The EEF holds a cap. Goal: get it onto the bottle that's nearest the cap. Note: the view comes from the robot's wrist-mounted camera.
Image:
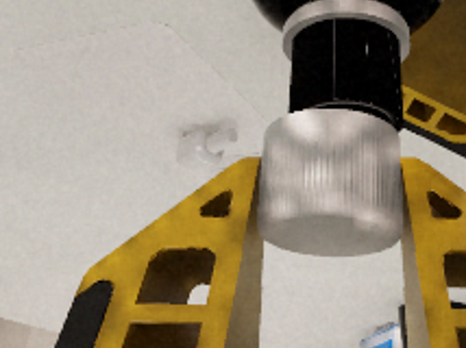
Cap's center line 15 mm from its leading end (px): x=330, y=213
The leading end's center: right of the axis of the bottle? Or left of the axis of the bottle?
Left
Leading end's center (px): x=331, y=139
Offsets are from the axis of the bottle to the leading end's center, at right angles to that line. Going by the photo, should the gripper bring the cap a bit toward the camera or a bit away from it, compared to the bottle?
A bit toward the camera, 2 mm.
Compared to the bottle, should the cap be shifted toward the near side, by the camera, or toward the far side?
Toward the near side, 2 mm.
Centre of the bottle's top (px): x=345, y=124
